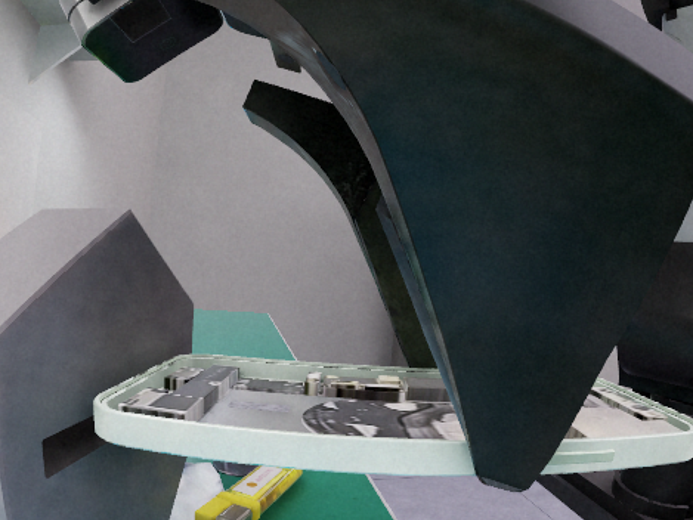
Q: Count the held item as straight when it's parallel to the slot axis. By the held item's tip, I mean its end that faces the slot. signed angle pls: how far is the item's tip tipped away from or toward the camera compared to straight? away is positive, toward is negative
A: -3.6°

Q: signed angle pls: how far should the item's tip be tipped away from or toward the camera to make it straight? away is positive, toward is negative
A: +3.6°

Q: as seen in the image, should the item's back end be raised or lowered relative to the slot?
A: it should be lowered.

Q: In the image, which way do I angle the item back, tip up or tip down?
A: Tip up

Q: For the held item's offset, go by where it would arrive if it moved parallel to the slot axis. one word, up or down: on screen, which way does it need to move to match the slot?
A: down
